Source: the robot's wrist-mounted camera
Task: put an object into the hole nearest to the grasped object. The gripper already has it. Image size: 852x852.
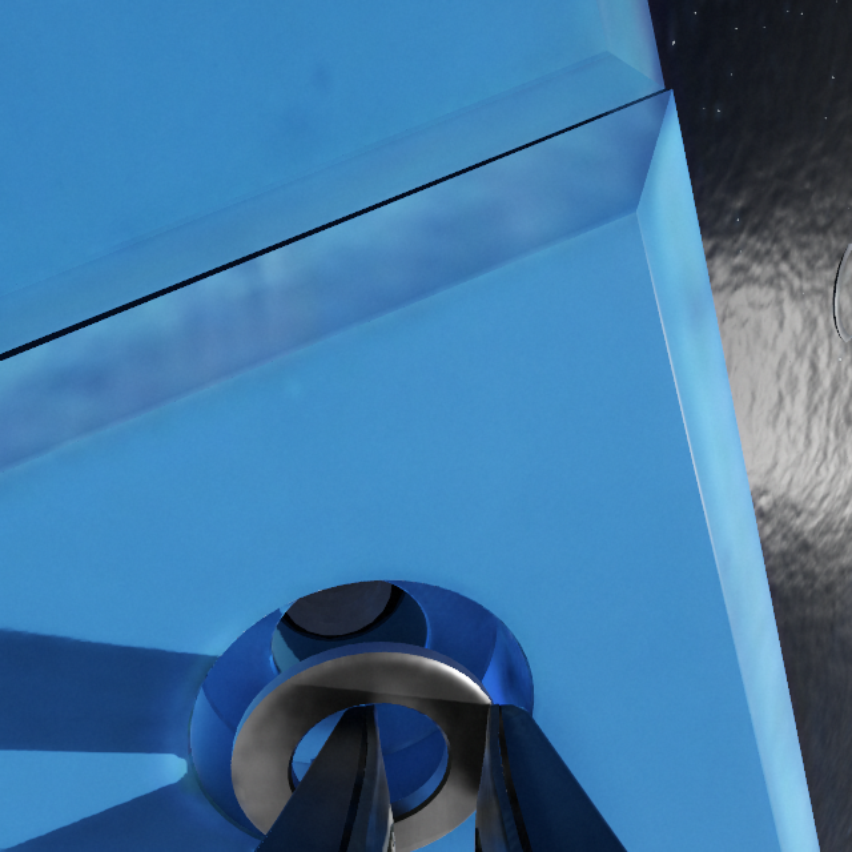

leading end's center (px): x=368, y=749
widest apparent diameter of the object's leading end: 269 px
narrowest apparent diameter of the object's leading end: 203 px
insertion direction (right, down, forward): [-0.20, -0.39, 0.90]
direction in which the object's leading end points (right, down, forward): [-0.15, -0.39, 0.91]
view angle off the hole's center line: 44°
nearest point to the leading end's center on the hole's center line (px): x=372, y=751
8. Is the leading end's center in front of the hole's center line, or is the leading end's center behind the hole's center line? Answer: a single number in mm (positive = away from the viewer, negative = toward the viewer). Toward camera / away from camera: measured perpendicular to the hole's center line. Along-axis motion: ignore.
-0.5
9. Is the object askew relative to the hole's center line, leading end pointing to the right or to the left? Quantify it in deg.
right, 3°
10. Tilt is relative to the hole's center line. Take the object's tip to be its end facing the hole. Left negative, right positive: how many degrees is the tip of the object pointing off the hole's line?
3°
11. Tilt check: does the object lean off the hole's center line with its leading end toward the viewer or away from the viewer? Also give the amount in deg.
away, 1°
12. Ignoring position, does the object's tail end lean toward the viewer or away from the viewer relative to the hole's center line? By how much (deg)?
toward, 1°
